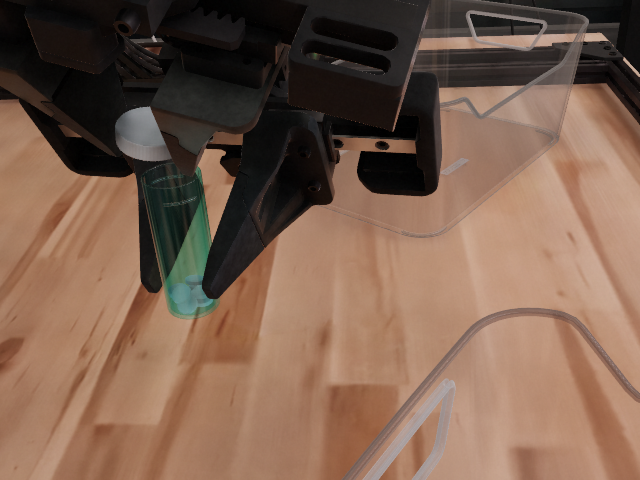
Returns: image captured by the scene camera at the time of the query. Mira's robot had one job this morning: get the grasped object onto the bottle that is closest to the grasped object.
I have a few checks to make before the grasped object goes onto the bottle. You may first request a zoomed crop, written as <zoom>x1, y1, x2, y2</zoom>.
<zoom>80, 70, 250, 240</zoom>
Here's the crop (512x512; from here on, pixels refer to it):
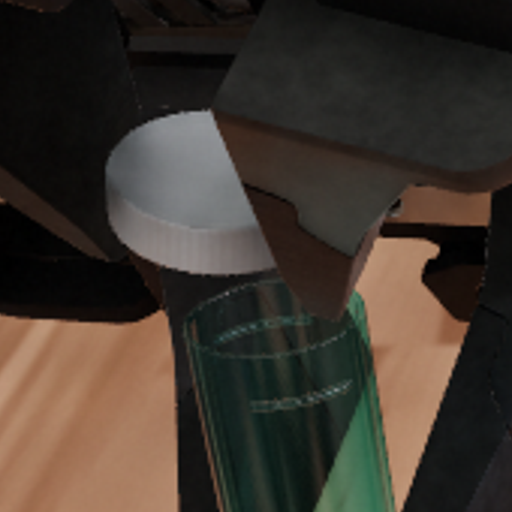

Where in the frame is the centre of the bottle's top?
(273, 314)

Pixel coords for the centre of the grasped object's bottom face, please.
(219, 212)

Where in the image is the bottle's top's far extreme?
(266, 277)

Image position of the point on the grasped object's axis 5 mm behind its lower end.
(218, 178)

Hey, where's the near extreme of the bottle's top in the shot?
(281, 354)

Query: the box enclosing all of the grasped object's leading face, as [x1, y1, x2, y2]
[108, 153, 328, 276]

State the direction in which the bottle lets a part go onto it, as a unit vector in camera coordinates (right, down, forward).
[0.05, 0.86, 0.52]

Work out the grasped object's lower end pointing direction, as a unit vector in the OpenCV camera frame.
[-0.13, 0.74, 0.65]

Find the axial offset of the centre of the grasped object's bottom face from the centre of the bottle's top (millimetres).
14.1

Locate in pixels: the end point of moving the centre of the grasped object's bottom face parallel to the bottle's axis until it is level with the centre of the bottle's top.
(237, 316)

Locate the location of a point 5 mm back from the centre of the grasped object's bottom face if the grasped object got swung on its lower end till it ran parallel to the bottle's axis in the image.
(212, 174)

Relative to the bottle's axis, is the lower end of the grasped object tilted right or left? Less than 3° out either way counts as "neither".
left

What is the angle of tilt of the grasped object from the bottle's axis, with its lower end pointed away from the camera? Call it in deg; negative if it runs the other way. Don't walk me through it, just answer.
12

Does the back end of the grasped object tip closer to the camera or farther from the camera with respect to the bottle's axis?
closer

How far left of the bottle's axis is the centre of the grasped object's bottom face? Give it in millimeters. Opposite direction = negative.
4.4
